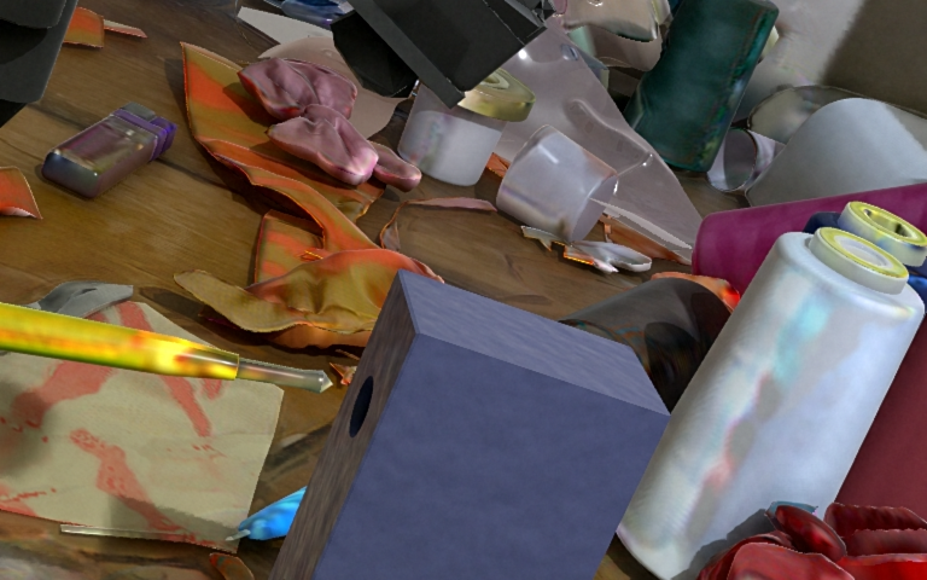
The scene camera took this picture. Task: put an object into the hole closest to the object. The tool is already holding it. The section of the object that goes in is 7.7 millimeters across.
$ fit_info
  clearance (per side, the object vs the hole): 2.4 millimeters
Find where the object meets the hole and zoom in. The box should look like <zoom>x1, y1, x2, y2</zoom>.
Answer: <zoom>200, 260, 450, 510</zoom>
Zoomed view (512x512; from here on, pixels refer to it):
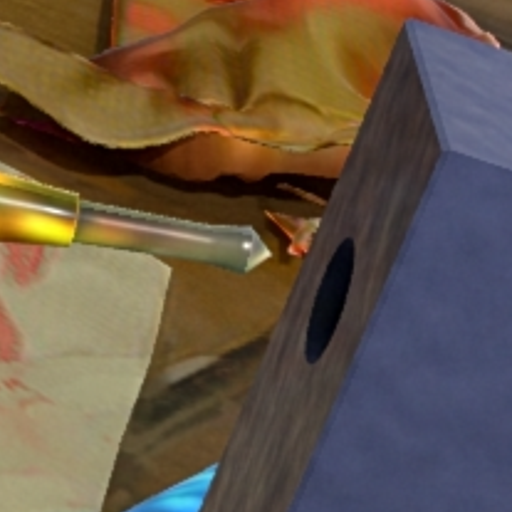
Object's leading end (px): (271,255)
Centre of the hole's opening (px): (329,300)
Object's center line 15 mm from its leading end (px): (111,227)
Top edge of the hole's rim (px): (350,236)
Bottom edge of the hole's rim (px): (309,365)
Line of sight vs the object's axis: 83°
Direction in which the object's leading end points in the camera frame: [0.97, 0.18, 0.18]
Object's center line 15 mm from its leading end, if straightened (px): (118,206)
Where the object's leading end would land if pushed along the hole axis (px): (341,277)
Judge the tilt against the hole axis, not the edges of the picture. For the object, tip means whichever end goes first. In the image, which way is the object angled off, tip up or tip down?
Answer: Tip up
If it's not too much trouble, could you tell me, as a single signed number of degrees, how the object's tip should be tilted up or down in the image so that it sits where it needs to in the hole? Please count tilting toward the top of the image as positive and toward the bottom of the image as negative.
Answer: -8°
